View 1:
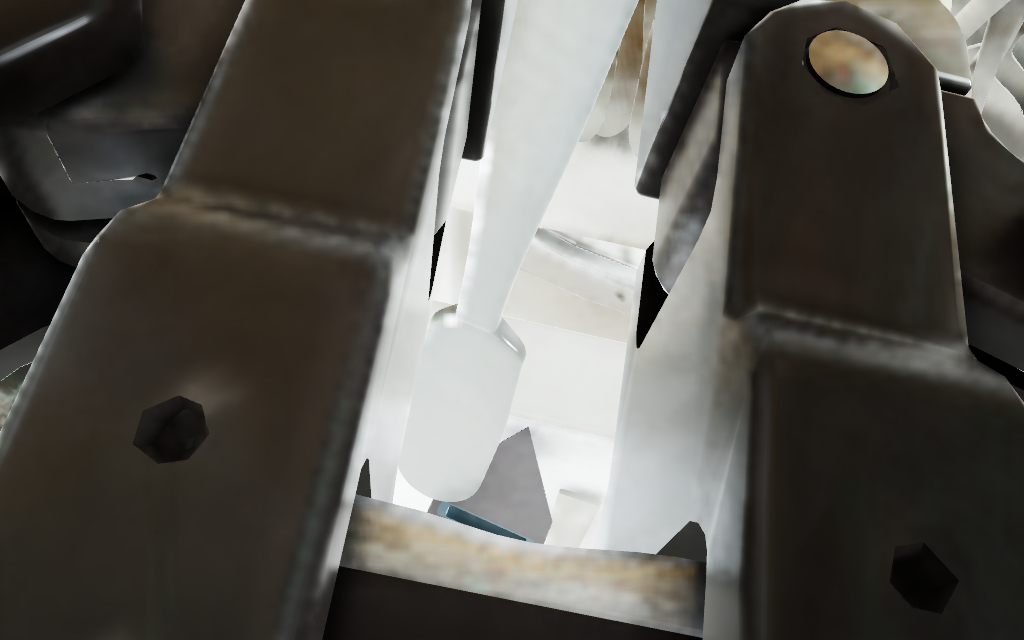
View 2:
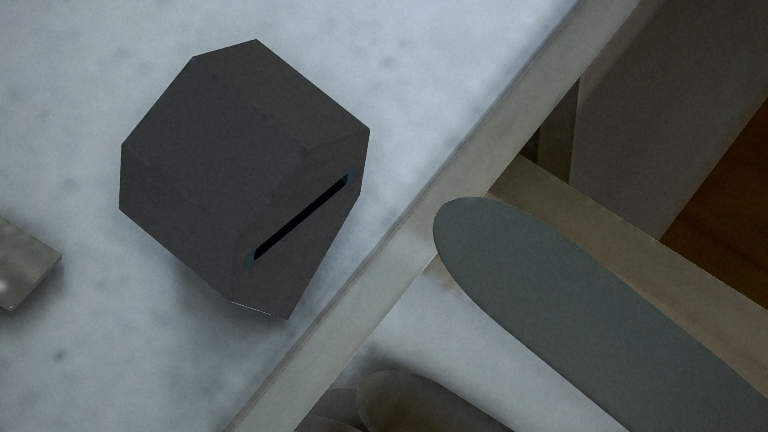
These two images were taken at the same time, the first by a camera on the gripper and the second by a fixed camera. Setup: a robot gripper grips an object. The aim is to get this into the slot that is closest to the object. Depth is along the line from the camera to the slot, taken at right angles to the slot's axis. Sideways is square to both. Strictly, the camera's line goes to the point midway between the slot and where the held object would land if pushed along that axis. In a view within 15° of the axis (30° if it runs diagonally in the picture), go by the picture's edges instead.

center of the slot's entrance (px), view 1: (486, 527)
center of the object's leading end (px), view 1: (429, 496)
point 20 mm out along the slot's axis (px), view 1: (496, 507)
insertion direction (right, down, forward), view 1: [-0.17, 0.48, 0.86]
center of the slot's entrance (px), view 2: (301, 216)
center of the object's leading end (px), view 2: (442, 206)
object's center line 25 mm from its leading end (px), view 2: (542, 287)
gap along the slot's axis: 19 mm
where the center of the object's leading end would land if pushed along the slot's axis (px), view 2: (369, 148)
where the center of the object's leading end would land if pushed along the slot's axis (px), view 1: (424, 515)

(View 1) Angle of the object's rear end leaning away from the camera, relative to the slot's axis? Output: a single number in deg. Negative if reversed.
1

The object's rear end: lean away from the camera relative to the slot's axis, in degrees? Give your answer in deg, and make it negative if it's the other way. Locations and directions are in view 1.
1

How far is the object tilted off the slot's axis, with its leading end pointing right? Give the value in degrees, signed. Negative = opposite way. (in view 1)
0

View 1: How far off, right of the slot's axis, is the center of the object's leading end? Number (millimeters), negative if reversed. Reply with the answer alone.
-18

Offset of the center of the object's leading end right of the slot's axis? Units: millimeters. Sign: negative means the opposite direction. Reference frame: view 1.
-18

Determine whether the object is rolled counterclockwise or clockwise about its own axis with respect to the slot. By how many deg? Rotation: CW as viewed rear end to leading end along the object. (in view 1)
2° counterclockwise
